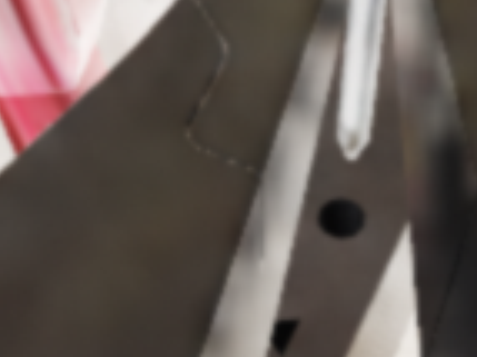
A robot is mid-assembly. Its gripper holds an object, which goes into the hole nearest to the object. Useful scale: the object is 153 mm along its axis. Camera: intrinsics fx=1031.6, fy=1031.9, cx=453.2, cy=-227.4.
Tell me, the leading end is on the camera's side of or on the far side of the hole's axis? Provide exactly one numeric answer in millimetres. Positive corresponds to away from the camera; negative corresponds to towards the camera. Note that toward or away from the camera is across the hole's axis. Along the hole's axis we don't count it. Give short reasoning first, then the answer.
Leading end at [350, 154], hole at [341, 218]
Gap along the axis ≈ 7.2 mm
Pushed straight in, it lands at [346, 190]
Its miss has a component of 28.1 px away from the camera
Scale that way ≈ 6.19 px/mm
Offset = 28.1 / 6.19 = 4.5 mm
Answer: 4.5

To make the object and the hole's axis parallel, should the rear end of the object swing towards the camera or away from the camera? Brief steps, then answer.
If it were straight, the object would be seen about 41° from end-on
It's seen about 36° from end-on
Its rear end leans 41 - 36 = 5° towards the camera, so its leading end points away from the camera
Answer: away
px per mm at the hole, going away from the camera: 6.4
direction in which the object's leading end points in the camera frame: [-0.14, 0.83, 0.54]
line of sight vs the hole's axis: 38°
